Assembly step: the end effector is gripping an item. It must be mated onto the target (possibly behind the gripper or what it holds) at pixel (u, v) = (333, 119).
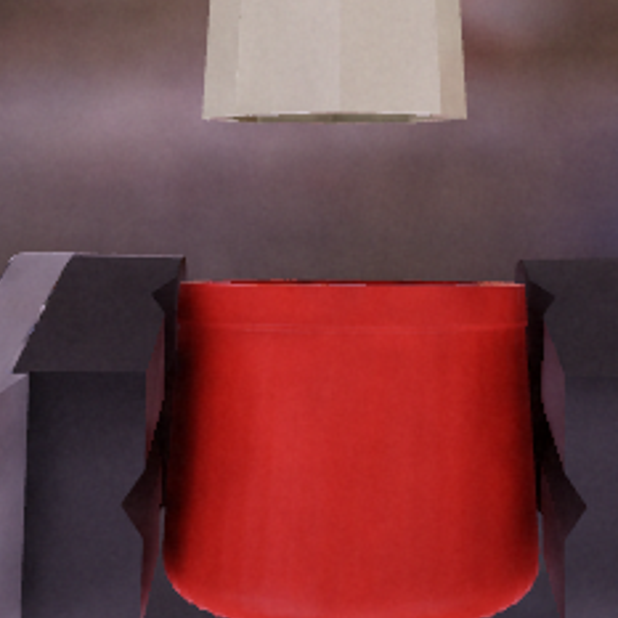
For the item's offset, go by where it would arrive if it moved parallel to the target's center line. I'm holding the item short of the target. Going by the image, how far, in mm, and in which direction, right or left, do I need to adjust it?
1.7 mm, left

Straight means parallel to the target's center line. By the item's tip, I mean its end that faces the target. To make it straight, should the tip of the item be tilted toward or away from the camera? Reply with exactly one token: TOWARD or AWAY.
TOWARD

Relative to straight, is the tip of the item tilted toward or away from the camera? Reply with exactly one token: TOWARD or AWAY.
AWAY
